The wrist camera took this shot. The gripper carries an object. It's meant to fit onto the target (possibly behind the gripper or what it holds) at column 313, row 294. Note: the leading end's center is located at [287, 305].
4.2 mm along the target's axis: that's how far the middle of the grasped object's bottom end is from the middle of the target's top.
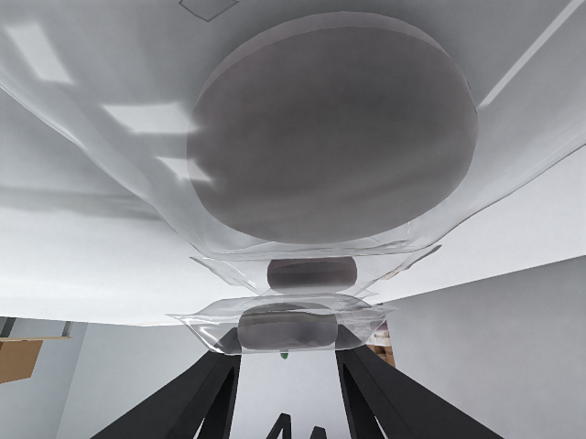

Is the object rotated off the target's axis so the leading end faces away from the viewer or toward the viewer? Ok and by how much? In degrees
4.3 degrees away
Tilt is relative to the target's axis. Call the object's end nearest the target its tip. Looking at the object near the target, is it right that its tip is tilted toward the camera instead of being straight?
No
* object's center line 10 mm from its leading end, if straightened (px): [287, 329]
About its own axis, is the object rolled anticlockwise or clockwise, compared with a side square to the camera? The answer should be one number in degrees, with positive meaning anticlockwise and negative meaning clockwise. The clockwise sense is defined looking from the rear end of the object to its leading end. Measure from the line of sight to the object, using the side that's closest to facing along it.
+1.6
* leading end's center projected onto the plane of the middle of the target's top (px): [286, 295]
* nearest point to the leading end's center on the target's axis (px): [314, 303]
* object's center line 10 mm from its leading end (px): [287, 329]
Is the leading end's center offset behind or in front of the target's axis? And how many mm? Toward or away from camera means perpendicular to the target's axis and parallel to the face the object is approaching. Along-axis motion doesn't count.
Hard to tell from this view: somewhere between 6.0 mm in front and 7.0 mm behind. A closer look or another angle would help.
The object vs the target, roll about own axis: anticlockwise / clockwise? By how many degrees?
0.9 degrees clockwise
